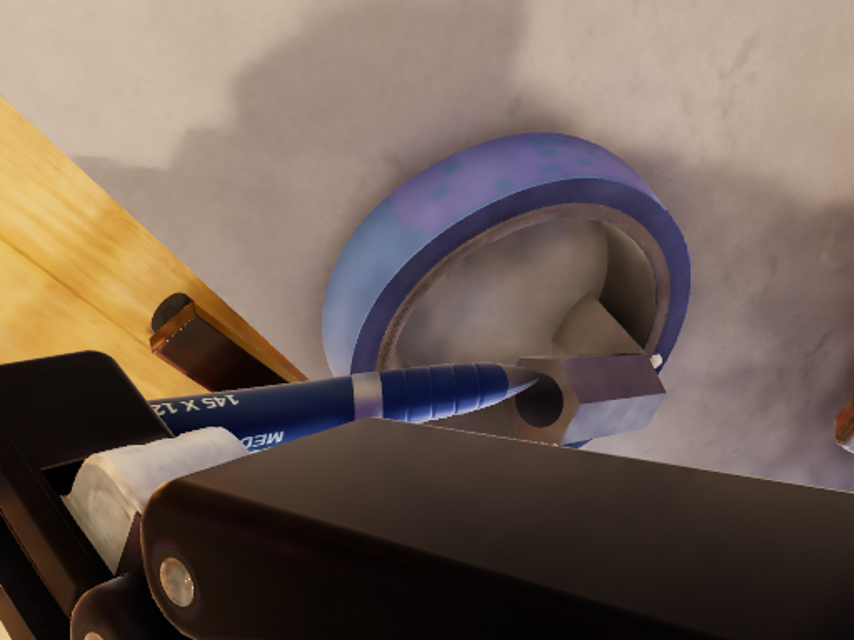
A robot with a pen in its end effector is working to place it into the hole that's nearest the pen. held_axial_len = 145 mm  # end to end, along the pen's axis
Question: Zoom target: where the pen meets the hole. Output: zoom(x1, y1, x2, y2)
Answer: zoom(420, 270, 610, 460)
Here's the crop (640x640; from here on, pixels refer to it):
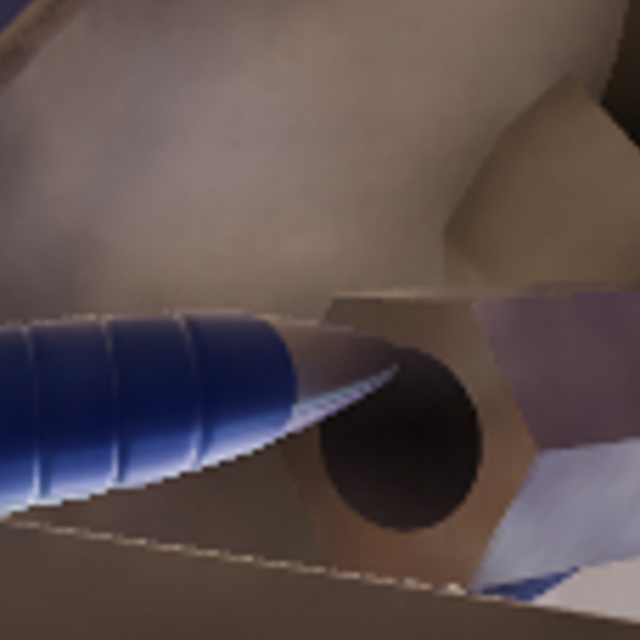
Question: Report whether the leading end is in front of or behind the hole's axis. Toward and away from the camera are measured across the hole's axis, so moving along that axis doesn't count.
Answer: in front
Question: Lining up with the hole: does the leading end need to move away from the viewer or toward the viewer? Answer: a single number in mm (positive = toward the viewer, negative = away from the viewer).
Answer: -1
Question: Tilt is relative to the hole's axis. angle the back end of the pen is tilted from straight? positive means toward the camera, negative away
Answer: -4.3°
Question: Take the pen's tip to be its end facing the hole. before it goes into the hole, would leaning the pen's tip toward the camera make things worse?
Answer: yes
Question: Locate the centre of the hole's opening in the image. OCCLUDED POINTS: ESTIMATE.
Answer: (398, 438)
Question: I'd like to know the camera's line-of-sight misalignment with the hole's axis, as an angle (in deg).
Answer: 34.9°
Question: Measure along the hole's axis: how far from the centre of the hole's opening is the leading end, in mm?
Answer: 3 mm
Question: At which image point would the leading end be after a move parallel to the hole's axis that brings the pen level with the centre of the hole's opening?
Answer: (406, 356)
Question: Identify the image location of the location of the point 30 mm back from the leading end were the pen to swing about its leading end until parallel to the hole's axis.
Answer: (91, 381)
